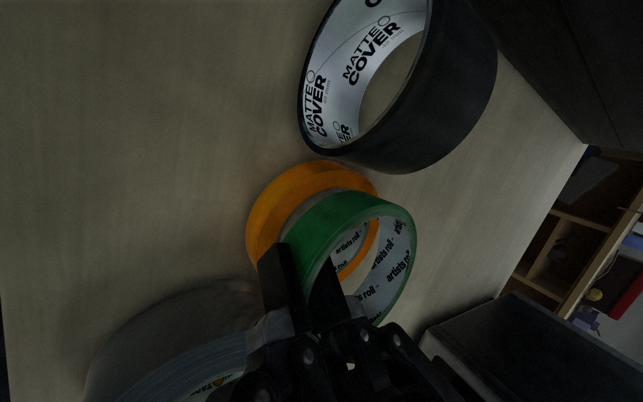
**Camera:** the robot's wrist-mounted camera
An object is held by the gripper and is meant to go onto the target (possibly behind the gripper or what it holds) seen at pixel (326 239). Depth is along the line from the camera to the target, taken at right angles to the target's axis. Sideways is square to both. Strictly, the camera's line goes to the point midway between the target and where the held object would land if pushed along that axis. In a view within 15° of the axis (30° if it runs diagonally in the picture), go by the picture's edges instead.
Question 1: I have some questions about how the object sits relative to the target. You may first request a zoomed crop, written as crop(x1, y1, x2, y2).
crop(150, 100, 420, 370)
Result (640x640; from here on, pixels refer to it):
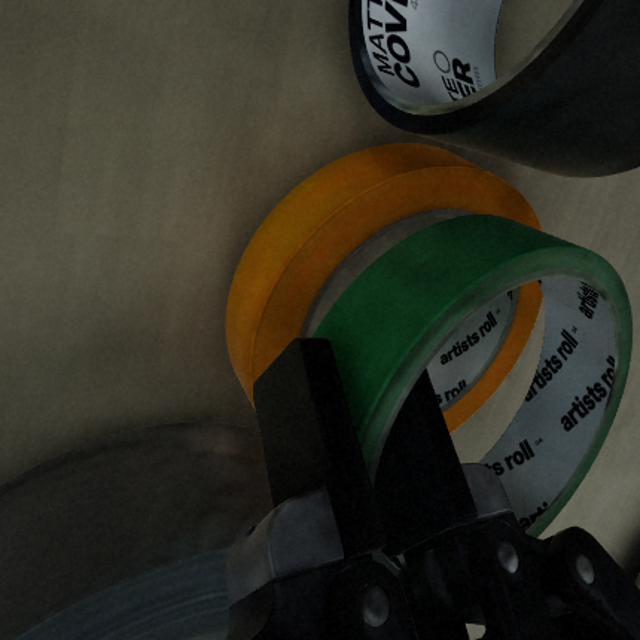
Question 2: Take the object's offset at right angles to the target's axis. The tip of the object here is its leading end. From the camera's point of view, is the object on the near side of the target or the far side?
The near side.
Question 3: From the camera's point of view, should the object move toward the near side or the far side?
Toward the far side.
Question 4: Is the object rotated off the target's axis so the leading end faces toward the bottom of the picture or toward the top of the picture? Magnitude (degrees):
6° down
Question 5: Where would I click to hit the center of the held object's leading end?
(443, 379)
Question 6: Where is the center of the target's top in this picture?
(418, 330)
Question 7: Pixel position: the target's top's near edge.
(315, 226)
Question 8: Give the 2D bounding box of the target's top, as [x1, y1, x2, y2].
[248, 164, 548, 470]
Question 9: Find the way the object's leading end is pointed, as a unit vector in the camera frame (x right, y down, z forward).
[-0.58, -0.31, 0.75]
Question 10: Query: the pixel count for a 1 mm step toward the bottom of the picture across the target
3.2
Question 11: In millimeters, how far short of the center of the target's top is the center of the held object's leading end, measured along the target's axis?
29 mm
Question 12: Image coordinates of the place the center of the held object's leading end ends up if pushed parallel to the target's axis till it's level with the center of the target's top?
(389, 324)
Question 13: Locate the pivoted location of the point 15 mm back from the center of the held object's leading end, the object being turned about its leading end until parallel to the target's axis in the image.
(478, 414)
